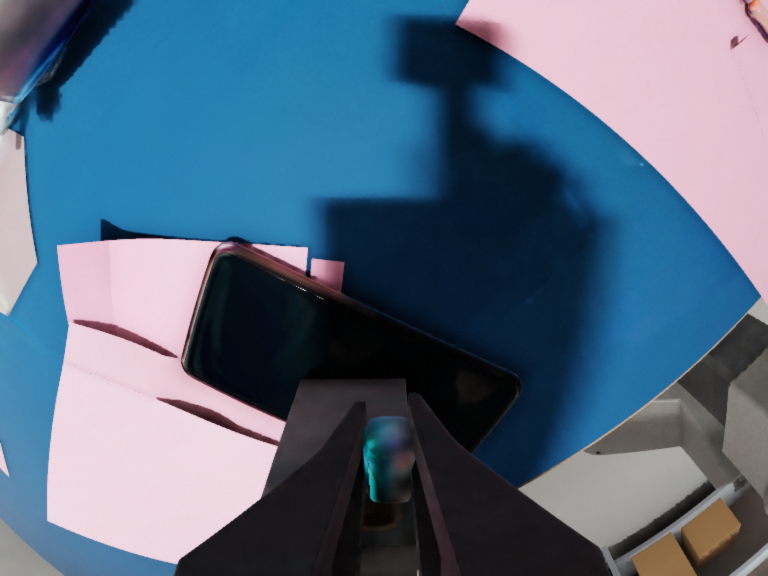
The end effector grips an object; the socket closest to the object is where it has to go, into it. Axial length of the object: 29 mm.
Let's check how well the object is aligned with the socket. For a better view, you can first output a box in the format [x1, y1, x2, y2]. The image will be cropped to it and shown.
[320, 380, 500, 560]
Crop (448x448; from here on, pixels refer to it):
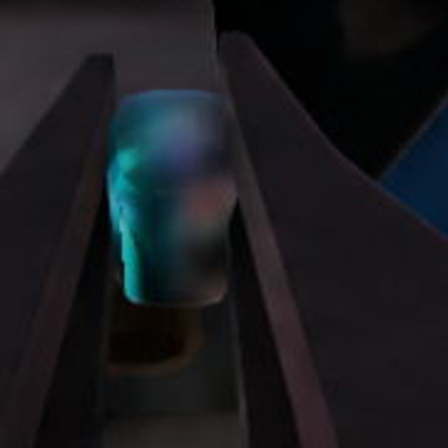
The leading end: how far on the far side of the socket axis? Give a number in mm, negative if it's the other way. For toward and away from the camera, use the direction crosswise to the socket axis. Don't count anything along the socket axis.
4.8
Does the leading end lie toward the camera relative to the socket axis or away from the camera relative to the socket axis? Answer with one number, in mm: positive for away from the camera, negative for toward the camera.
4.8
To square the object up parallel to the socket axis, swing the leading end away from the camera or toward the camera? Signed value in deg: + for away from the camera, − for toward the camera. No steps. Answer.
-4
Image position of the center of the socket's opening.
(128, 312)
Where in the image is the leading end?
(175, 271)
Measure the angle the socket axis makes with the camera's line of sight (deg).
37
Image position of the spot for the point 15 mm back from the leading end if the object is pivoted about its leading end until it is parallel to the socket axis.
(173, 193)
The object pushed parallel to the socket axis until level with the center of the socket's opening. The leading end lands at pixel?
(175, 281)
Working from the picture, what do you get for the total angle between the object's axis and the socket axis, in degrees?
4
